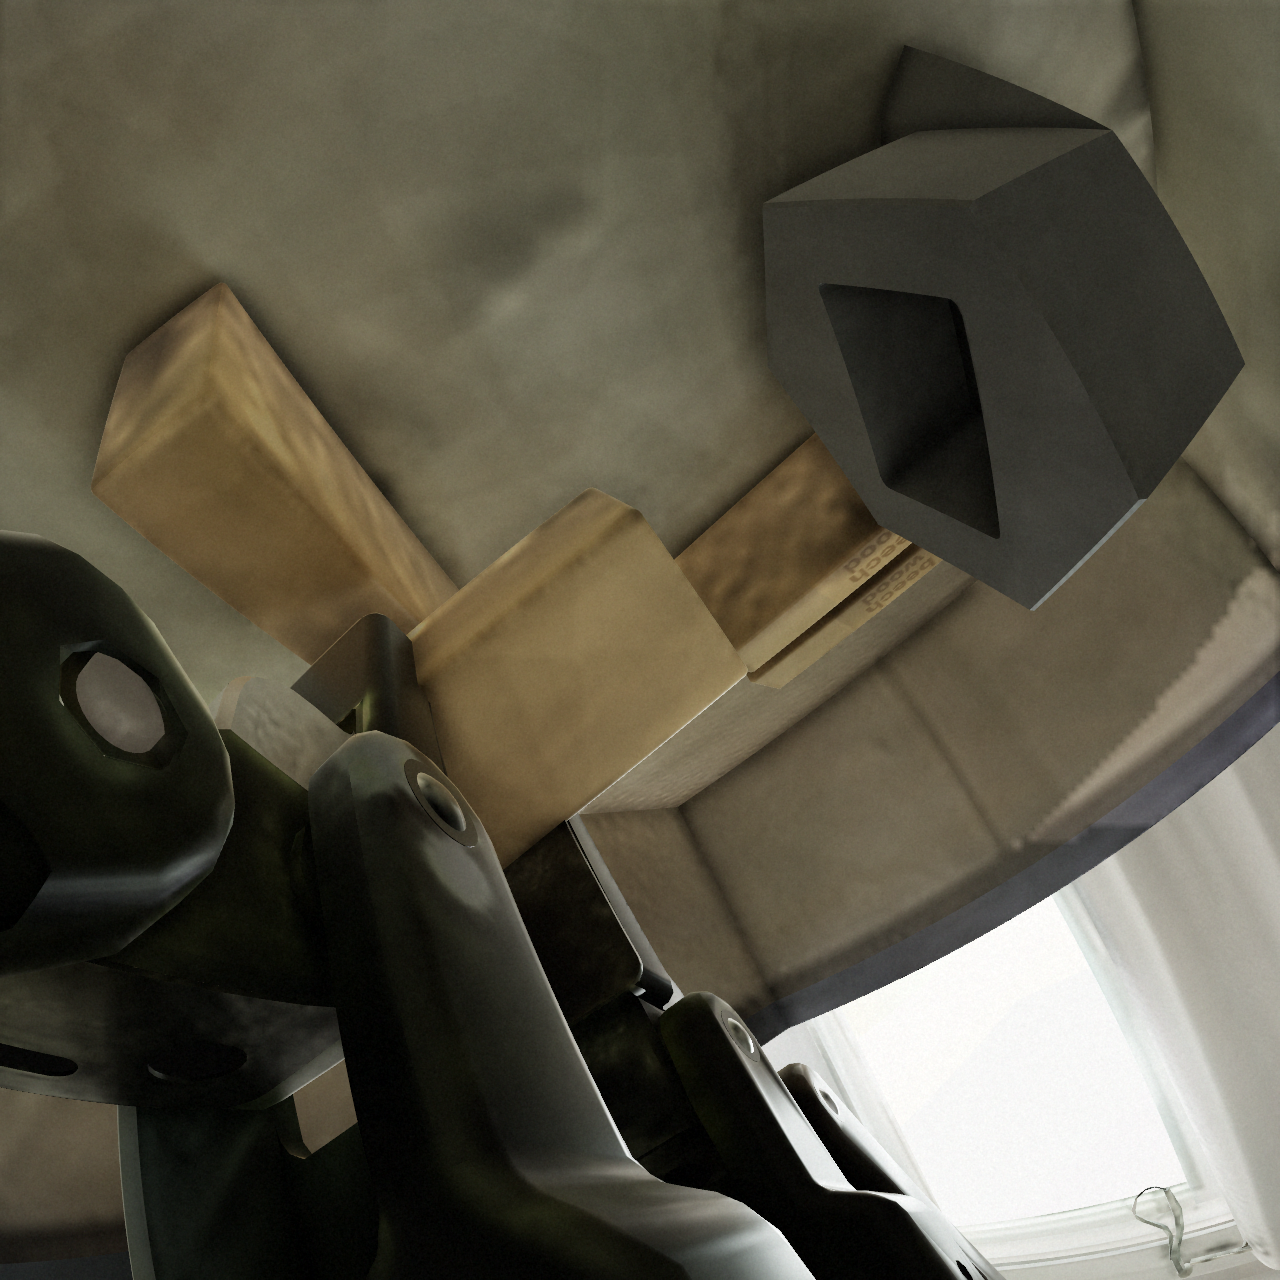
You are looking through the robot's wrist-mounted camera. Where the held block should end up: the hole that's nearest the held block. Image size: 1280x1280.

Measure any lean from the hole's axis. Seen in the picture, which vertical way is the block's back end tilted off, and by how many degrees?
Down, 2°

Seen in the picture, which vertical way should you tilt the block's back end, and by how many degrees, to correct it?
Up, 2°

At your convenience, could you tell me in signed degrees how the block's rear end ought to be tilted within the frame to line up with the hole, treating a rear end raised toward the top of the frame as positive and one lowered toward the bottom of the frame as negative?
+2°

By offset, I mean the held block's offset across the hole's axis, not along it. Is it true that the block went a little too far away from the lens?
Yes
